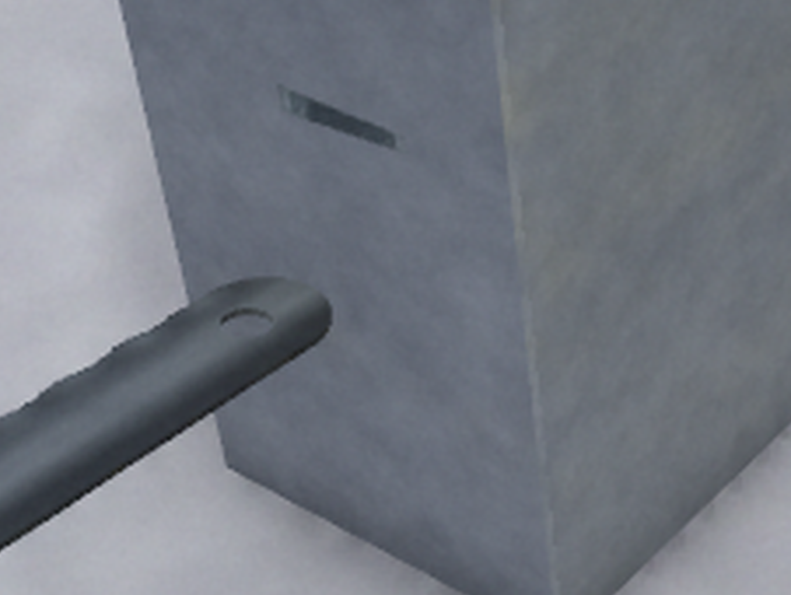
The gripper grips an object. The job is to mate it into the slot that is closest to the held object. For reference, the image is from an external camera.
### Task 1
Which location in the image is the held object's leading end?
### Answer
(308, 288)
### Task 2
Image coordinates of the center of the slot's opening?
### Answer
(342, 123)
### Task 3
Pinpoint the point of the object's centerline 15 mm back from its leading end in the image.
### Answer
(168, 375)
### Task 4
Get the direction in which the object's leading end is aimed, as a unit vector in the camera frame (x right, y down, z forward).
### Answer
[0.63, -0.44, 0.65]
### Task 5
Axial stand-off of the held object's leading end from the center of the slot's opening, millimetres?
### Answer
13.8 mm
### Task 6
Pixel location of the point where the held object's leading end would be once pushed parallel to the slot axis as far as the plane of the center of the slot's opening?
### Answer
(427, 200)
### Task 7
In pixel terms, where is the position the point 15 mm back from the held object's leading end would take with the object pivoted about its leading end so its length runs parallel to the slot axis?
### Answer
(163, 393)
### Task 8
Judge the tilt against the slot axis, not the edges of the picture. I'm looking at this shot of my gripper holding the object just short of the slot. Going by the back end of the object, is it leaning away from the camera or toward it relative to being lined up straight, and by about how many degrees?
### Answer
Toward the camera, 7.4°
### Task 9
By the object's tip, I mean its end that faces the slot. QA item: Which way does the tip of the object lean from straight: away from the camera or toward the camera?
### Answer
The tip leans 7.4° away from the camera.
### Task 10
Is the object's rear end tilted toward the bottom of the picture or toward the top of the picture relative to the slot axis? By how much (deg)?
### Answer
3.5° up
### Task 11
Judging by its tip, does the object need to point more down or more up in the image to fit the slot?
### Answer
up
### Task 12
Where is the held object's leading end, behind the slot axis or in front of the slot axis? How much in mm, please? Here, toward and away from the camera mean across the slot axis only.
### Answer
3.6 mm in front
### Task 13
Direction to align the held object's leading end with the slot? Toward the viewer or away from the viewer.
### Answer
Away
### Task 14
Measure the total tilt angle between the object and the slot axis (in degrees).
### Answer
8.2
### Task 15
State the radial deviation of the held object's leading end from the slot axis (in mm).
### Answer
9.6
